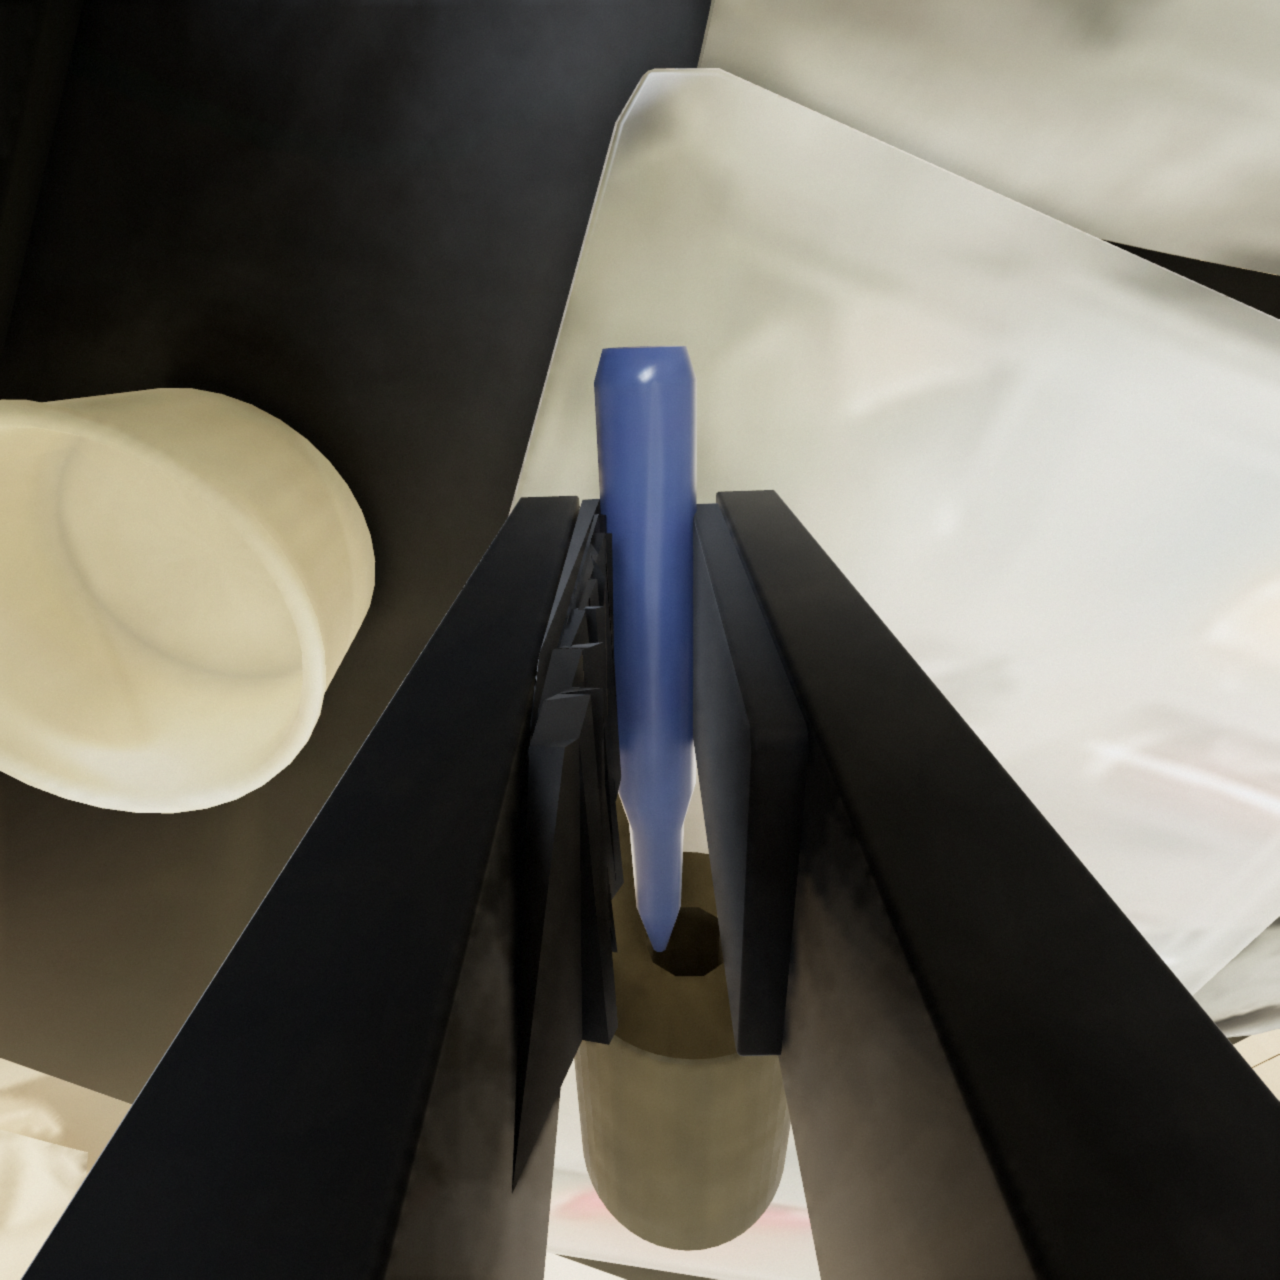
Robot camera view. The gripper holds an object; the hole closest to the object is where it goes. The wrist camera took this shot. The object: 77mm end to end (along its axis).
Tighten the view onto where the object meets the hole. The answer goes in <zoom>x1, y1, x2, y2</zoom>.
<zoom>470, 680, 900, 1110</zoom>
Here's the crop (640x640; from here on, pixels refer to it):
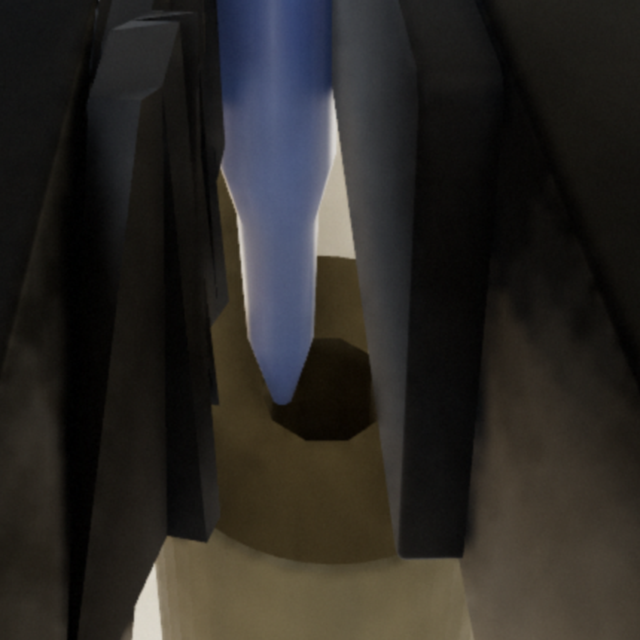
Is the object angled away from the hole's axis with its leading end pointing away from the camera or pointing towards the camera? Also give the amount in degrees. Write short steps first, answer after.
If it were straight, the object would be seen about 39° from end-on
It's seen about 43° from end-on
Its rear end leans 43 - 39 = 4° away from the camera, so its leading end points towards the camera
Final answer: 4° towards
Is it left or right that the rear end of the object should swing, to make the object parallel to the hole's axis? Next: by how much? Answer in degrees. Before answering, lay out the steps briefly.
Leading end at (282, 396)
30 mm back along its center line: (275, 126)
If it were straight, that would be at (281, 142)
The difference has a component of 6.5 px left
At about 12.31 px/mm, that's 6.5 / 12.31 = 0.5 mm
Its rear end leans asin(0.5 / 30) = 1° that way, so its leading end points right
Final answer: 1° right
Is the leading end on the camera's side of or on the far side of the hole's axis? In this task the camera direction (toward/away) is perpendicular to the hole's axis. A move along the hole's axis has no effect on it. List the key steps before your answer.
Leading end at (282, 396), hole at (323, 387)
Gap along the axis ≈ 3.2 mm
Pushed straight in, it lands at (282, 419)
Its miss has a component of 33.5 px towards the camera
Scale that way ≈ 8.85 px/mm
Offset = 33.5 / 8.85 = 3.8 mm
Final answer: Camera's side
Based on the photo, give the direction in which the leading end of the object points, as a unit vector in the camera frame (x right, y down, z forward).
[0.03, 0.91, 0.41]
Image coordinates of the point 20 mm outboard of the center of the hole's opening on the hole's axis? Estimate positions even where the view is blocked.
(327, 233)
